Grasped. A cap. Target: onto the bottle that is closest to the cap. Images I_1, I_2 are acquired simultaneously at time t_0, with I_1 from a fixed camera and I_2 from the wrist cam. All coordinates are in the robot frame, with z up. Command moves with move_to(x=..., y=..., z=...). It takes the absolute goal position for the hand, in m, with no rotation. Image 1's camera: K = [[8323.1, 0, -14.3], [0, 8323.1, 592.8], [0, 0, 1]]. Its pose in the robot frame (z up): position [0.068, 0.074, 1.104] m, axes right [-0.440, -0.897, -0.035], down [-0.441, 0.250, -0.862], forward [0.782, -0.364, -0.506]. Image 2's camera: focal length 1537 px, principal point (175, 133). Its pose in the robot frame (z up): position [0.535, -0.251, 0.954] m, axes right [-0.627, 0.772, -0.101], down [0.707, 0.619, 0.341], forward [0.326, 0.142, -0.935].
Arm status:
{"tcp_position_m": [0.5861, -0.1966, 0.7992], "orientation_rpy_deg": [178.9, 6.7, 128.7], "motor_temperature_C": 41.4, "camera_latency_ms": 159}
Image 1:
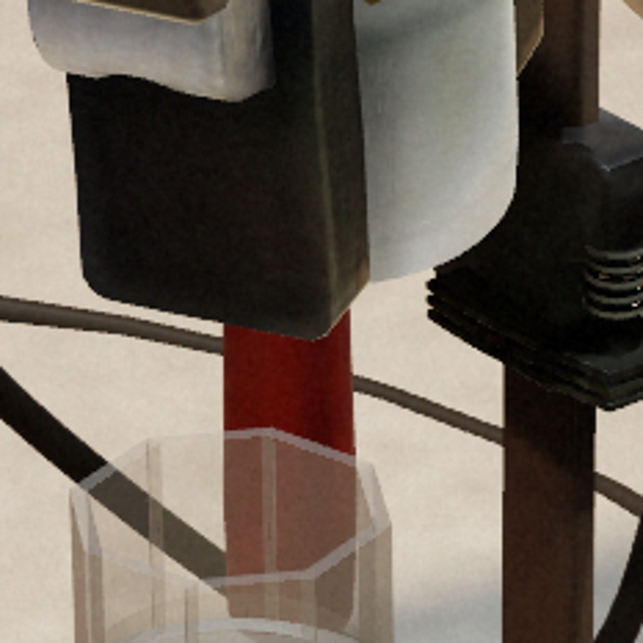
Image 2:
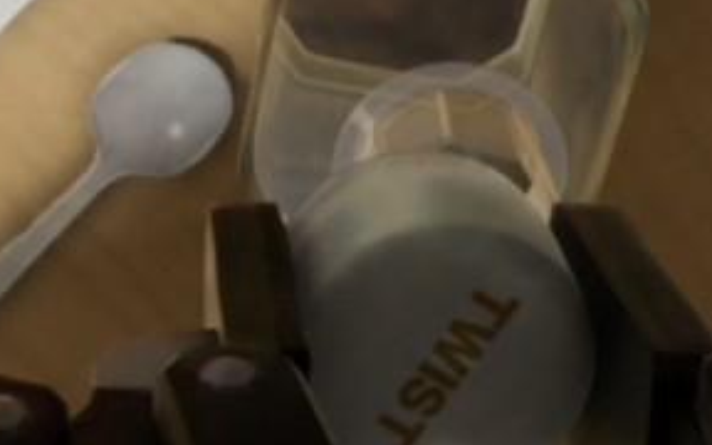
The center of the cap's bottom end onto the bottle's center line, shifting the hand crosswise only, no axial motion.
move_to(x=0.5853, y=-0.1876, z=0.7992)
